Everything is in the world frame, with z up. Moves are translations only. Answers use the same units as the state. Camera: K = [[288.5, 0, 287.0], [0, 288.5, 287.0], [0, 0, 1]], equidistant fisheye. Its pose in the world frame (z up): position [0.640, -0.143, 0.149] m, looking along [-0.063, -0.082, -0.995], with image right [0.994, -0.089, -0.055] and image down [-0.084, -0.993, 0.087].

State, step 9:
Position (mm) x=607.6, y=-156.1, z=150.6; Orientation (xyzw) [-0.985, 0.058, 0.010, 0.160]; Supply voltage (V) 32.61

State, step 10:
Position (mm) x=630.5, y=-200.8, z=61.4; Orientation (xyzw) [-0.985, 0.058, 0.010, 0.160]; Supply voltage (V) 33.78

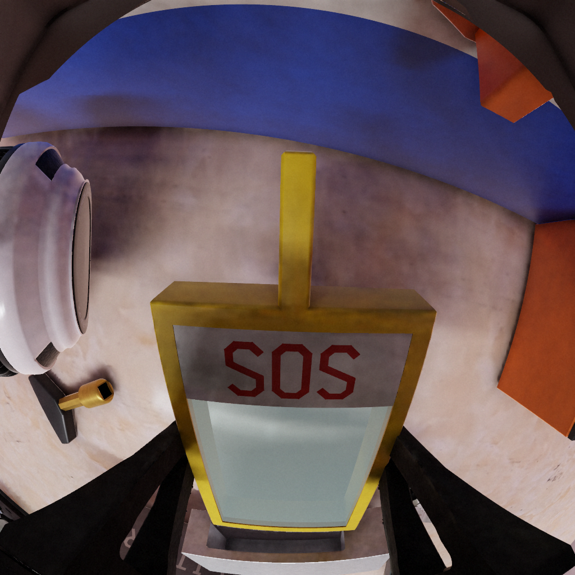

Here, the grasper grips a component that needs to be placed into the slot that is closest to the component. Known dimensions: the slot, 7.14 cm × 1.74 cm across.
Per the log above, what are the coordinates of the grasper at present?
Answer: x=630.5, y=-200.8, z=61.4
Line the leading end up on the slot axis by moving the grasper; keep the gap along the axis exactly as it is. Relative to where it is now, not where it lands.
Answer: x=-6.4, y=-2.6, z=7.6
